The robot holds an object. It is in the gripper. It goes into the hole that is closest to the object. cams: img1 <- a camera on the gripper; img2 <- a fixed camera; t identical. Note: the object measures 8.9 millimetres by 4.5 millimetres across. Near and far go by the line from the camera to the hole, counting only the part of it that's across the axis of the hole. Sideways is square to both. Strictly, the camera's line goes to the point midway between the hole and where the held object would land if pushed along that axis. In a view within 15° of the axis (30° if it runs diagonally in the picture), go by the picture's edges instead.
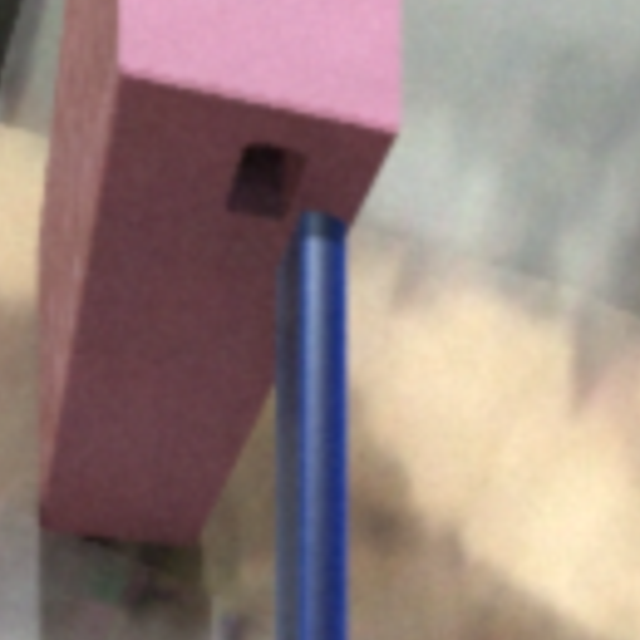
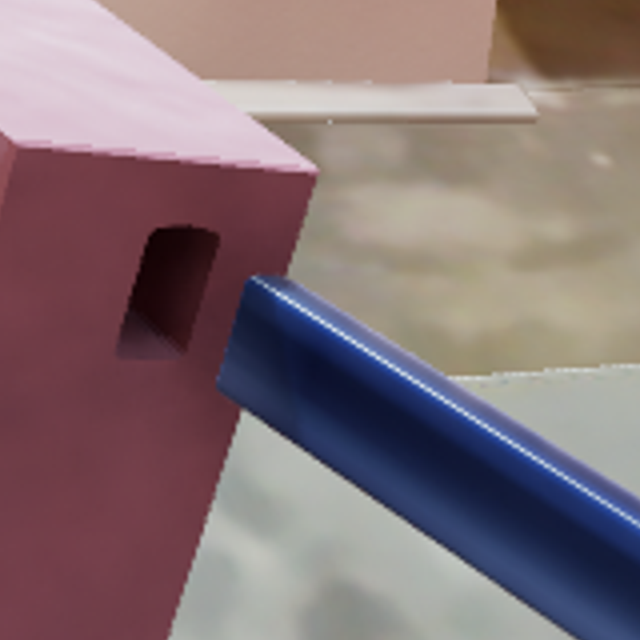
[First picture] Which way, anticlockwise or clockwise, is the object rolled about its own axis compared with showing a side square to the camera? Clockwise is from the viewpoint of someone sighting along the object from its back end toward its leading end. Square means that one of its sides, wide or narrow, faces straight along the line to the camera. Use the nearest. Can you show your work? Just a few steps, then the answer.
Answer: Across its leading end, its midline runs from (288, 239) to (334, 250)
Square to the camera, that would run from (287, 244) to (335, 245)
So it's rolled about 18° clockwise
=> Clockwise

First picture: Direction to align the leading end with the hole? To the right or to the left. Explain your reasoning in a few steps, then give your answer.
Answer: Leading end at (311, 244), hole at (265, 182)
Gap along the axis ≈ 4.5 mm
Pushed straight in, it lands at (311, 196)
Its miss has a component of 45.6 px to the right
Scale that way ≈ 10.82 px/mm
Offset = 45.6 / 10.82 = 4.2 mm
=> Left

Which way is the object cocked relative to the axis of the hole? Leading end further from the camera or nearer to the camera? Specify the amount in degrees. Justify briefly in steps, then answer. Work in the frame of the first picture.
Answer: If it were straight, the object would be seen about 59° from end-on
It's seen about 53° from end-on
Its back end leans 59 - 53 = 6° nearer to the camera, so its leading end points further from the camera
=> Further, 6°

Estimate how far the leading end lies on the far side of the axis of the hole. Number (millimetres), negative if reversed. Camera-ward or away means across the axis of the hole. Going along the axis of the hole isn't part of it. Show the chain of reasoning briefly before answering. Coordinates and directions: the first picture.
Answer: The first picture: leading end at (311, 244), hole at (265, 182)
The second picture: leading end at (255, 333), hole at (168, 293)
Let g be the gap along the axis, d the offset away from the first picture's camera, and s the offset to the right in the first picture
s ≈ 4.2 mm
In the first picture it looks 4.6 mm out along the axis: 0.84 g + 0.54 d - 0.01 s = 4.6
In the second picture it looks -1.8 mm across the axis (down is positive): 0.71 d - 0.71 s = -1.8
Solving: g = 4.5 mm, d = 1.7 mm
=> 1.7

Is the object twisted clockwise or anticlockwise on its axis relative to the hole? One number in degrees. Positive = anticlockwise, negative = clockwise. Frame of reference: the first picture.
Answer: -3
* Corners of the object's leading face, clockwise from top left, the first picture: (302, 205), (350, 218), (319, 281), (274, 270)
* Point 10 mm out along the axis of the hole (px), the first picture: (265, 293)
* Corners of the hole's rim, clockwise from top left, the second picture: (152, 223), (224, 228), (183, 360), (111, 359)
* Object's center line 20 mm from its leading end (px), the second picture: (432, 450)
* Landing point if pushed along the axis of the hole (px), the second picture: (219, 303)
